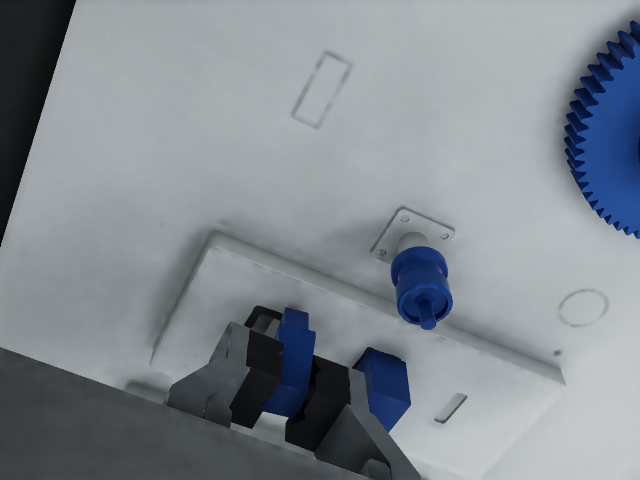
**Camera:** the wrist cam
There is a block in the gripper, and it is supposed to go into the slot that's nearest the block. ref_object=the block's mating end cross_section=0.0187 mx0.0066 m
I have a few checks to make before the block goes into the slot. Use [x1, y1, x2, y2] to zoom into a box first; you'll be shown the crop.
[190, 240, 430, 480]
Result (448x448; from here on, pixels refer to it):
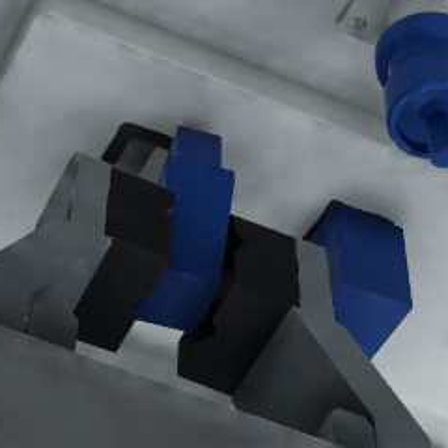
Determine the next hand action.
Tilt the block's back end 6 degrees away from the viewer, pivoting on its leading end. Roll it 9 degrees clockwise, as seen from its back end. Shift the block 8.0 mm to the left and 6.3 mm away from the viewer. Then guide it straight in.
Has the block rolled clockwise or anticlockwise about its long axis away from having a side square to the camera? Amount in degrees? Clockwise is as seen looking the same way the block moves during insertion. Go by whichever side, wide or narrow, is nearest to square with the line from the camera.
clockwise, 15 degrees
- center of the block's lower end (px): (181, 179)
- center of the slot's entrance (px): (128, 188)
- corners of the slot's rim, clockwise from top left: (131, 136), (177, 153), (124, 237), (81, 221)
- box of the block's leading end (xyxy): [143, 124, 221, 232]
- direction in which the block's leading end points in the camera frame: [-0.01, -0.48, 0.87]
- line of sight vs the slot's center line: 43 degrees
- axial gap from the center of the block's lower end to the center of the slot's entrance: 4.1 mm
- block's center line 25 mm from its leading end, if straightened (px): (173, 305)
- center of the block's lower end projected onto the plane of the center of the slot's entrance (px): (182, 161)
